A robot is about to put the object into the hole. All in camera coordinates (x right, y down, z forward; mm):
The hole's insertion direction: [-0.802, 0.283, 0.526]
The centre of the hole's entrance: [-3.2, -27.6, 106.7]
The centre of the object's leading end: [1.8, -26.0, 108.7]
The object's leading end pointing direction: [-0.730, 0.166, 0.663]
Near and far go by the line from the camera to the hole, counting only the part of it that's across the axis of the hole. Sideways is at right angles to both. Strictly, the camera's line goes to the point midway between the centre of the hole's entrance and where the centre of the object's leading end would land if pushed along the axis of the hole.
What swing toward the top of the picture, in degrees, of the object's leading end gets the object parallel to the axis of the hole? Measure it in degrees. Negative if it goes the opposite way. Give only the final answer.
-2

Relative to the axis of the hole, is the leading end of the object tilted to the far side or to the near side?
Far side

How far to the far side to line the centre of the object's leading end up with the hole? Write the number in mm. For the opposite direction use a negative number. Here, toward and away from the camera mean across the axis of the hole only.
-3.0

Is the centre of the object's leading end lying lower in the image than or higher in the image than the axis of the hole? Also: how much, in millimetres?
Lower, 4.1 mm
